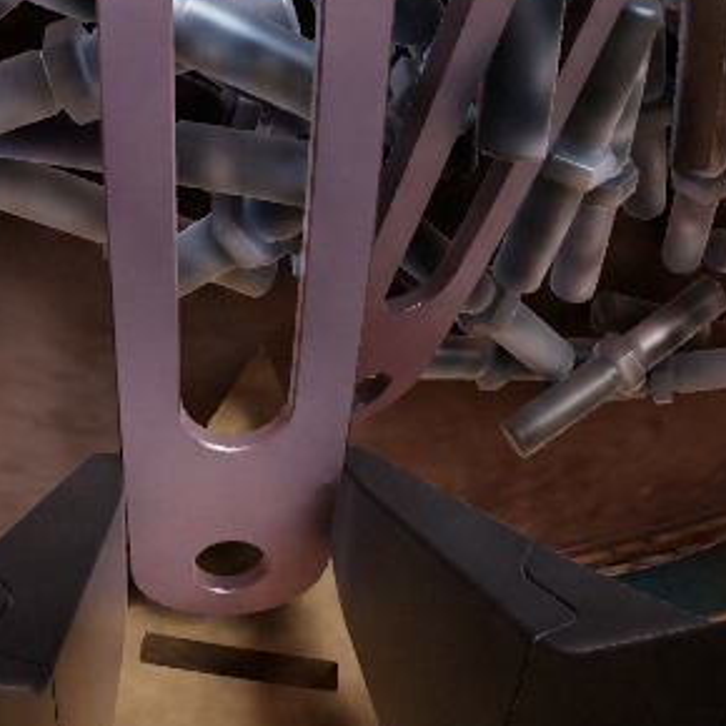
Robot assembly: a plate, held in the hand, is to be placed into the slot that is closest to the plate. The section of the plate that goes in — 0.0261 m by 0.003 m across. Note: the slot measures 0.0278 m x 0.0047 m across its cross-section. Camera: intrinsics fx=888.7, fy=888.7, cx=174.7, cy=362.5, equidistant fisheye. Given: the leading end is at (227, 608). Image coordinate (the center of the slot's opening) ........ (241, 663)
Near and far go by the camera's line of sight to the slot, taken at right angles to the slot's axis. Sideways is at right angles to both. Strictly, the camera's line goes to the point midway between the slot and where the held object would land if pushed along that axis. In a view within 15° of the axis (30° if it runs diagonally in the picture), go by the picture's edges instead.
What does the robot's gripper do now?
Tilt the plate's rear end 15° right and 7° towards the camera, pivoting on its leading end. Turn it 7° clockwise, as seen from its rear end. Shift the plate 5 mm right and 5 mm towards the camera. Then push it straight in.
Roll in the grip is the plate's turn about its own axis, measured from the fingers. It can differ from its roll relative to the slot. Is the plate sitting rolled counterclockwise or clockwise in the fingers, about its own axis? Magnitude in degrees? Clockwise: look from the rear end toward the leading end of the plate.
clockwise, 1°
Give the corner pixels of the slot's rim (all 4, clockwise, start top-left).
(143, 631), (338, 661), (337, 692), (138, 662)
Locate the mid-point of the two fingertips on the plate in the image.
(209, 489)
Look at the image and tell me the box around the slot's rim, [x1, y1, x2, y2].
[138, 631, 338, 692]
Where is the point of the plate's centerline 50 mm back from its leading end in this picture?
(239, 285)
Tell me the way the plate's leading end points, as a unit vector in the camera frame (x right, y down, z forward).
[0.01, 0.83, 0.56]
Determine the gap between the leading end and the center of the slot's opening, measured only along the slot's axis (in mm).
4 mm
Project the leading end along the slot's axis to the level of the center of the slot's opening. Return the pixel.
(221, 619)
